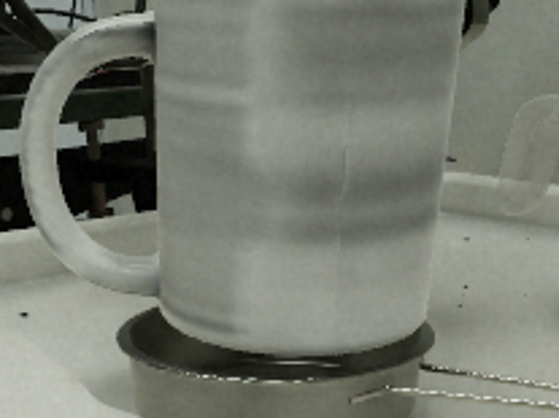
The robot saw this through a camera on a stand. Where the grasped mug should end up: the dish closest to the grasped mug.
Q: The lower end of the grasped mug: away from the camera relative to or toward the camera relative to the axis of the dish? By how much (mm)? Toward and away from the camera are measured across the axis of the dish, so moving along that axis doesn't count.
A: Unclear from this view: probably between 4.0 mm toward and 9.0 mm away. I'd look again from closer, or from another side.

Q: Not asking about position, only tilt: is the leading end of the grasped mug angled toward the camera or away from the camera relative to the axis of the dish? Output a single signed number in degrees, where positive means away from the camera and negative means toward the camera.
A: 4

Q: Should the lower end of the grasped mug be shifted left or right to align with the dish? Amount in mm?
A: 5.3 mm left

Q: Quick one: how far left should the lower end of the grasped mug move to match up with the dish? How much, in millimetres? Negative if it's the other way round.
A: 5.3

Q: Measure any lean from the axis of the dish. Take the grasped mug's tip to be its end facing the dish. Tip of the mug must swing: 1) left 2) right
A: 2
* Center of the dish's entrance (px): (274,328)
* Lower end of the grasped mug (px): (291,309)
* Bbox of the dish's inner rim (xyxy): [129, 293, 421, 374]
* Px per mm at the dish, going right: 3.2
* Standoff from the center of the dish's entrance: 5.7 mm
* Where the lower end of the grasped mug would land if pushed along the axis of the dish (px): (290,327)
